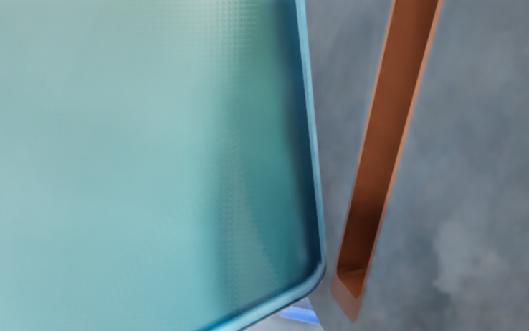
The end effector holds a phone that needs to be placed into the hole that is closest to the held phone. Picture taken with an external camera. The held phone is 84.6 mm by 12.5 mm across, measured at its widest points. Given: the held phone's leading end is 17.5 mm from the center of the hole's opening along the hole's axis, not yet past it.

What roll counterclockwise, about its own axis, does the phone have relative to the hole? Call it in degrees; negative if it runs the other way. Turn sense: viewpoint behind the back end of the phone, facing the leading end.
1
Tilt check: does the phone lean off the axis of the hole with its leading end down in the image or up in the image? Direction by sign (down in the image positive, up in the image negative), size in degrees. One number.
-16
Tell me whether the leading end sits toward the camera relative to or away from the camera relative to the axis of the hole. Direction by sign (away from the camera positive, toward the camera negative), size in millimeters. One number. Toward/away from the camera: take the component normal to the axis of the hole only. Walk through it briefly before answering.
Leading end at (305, 133), hole at (380, 144)
Gap along the axis ≈ 17.5 mm
Pushed straight in, it lands at (370, 137)
Its miss has a component of 11.1 px away from the camera
Scale that way ≈ 2.38 px/mm
Offset = 11.1 / 2.38 = 4.7 mm
Final answer: 4.7
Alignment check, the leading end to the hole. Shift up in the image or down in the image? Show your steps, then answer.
Leading end at (305, 133), hole at (380, 144)
Gap along the axis ≈ 17.5 mm
Pushed straight in, it lands at (370, 137)
Its miss has a component of 5.7 px up in the image
Scale that way ≈ 4.23 px/mm
Offset = 5.7 / 4.23 = 1.3 mm
Final answer: Down
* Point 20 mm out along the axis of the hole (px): (303, 139)
